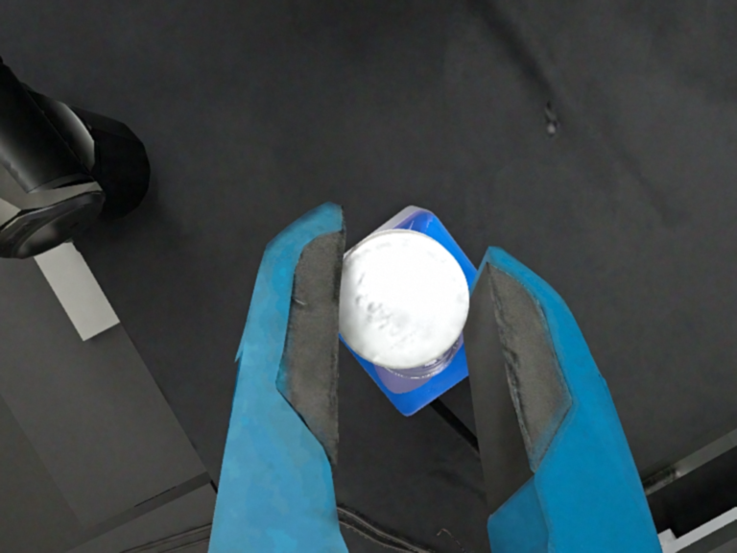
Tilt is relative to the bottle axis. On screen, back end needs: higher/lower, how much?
Lower, 2°
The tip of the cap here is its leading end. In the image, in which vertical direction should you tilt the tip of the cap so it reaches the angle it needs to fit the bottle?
Up
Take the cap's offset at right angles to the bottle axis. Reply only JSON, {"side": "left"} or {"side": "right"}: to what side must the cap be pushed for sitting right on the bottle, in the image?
{"side": "right"}
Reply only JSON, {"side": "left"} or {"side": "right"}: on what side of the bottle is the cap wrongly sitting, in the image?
{"side": "left"}
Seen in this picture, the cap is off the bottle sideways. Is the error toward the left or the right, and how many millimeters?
Toward the left, 6.0 mm
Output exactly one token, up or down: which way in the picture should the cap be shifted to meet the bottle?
down
